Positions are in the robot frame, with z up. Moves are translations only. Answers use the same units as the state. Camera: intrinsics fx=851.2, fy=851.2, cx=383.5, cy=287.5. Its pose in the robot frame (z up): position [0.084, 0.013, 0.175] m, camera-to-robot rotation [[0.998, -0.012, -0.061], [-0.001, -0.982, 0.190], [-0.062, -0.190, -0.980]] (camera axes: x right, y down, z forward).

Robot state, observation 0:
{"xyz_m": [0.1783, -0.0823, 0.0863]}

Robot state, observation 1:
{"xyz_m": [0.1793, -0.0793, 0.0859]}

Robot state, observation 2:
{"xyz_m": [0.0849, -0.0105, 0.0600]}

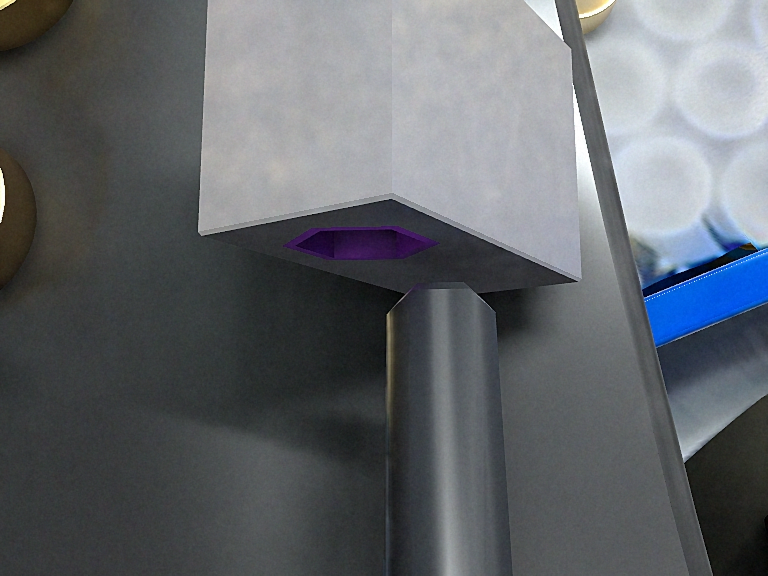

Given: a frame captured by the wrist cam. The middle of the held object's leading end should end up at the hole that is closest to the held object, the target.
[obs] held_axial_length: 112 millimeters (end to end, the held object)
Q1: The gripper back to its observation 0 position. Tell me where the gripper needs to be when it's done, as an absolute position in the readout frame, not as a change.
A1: [0.1783, -0.0823, 0.0863]

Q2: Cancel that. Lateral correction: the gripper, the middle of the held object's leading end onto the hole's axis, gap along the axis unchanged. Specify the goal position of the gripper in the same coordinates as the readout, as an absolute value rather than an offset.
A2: [0.0729, -0.0105, 0.0673]
